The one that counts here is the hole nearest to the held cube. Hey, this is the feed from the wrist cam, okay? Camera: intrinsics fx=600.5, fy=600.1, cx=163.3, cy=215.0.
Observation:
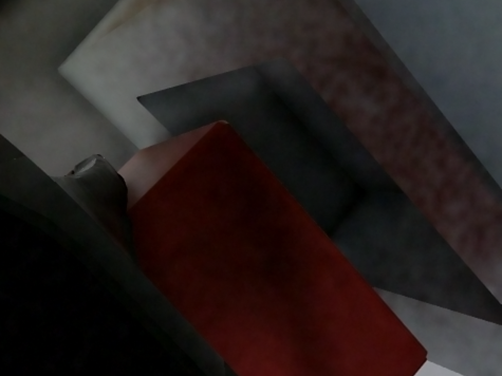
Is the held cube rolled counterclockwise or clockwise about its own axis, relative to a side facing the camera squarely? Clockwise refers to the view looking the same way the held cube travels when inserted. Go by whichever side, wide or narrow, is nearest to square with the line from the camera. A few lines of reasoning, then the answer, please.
Across its leading end, its midline runs from (174, 134) to (345, 325)
Square to the camera, that would run from (166, 145) to (366, 328)
So it's rolled about 20° clockwise
=> clockwise

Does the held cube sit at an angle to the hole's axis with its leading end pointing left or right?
right

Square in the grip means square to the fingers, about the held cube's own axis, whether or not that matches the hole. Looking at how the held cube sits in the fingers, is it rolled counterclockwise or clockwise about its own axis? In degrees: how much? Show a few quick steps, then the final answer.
Across its leading end, its midline runs from (174, 134) to (345, 325)
Square in the fingers, that would run from (180, 133) to (336, 321)
So it's rolled about 7° counterclockwise
=> counterclockwise, 7°

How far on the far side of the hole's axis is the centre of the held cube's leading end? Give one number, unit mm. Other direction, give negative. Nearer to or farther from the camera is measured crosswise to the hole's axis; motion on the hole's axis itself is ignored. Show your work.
Leading end at (263, 234), hole at (299, 196)
Gap along the axis ≈ 4.0 mm
Pushed straight in, it lands at (276, 217)
Its miss has a component of 30.0 px away from the camera
Scale that way ≈ 1.72 px/mm
Offset = 30.0 / 1.72 = 17.4 mm
=> 17.4

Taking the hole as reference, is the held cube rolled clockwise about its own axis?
no

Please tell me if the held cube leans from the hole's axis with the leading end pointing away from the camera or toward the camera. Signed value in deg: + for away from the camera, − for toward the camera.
2

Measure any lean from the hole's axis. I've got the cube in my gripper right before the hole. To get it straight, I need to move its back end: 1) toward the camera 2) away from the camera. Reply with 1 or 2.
2

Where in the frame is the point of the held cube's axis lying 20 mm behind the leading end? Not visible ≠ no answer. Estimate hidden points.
(189, 312)

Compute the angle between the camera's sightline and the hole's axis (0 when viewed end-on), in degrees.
71°

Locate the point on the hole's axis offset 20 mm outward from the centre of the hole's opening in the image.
(221, 296)

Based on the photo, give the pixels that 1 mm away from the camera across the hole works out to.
2.0

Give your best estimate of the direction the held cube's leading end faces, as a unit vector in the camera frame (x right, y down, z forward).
[0.69, -0.70, 0.18]

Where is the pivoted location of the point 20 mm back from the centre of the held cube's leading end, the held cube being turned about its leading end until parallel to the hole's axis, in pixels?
(197, 319)
